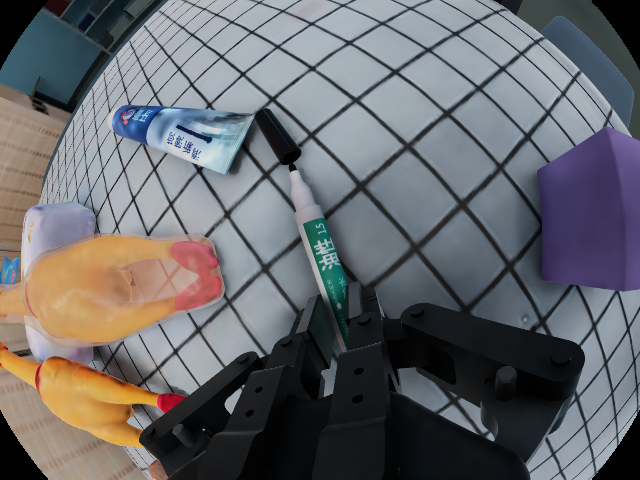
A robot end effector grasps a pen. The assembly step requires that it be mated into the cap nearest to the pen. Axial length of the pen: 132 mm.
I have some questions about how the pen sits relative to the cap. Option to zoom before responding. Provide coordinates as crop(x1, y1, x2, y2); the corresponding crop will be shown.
crop(240, 130, 340, 230)
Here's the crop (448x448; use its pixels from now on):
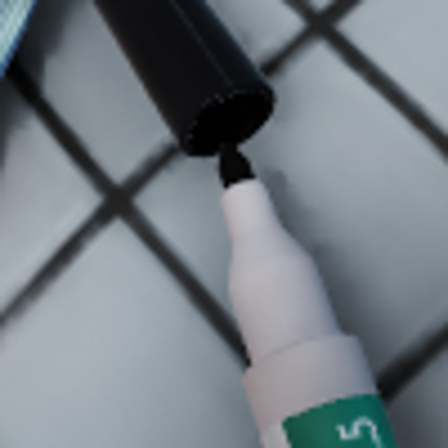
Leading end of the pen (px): (226, 146)
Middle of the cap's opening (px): (229, 123)
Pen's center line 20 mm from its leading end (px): (272, 278)
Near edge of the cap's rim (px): (217, 104)
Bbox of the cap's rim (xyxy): [190, 92, 268, 152]
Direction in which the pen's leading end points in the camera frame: [-0.33, -0.93, 0.16]
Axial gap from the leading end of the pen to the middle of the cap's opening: 4 mm
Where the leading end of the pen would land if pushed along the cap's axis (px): (212, 124)
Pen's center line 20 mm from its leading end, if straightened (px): (302, 262)

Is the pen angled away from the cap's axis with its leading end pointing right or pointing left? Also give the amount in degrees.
12 deg right

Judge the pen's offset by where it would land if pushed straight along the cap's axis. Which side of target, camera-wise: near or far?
Near.

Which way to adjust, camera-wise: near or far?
Far.
